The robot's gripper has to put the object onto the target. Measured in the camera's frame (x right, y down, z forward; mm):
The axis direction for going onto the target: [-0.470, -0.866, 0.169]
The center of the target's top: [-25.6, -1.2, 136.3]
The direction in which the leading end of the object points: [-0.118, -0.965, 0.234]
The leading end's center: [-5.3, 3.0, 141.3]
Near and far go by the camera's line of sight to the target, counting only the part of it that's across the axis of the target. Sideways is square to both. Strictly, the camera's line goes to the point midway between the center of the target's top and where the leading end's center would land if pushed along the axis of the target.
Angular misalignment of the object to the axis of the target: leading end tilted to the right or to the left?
Right

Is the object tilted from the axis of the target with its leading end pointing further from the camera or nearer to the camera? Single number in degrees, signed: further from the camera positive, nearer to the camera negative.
2.5

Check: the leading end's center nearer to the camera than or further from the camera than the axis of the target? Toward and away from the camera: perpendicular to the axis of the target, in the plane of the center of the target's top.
Further

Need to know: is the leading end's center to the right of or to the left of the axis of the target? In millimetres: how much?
16.5 mm right
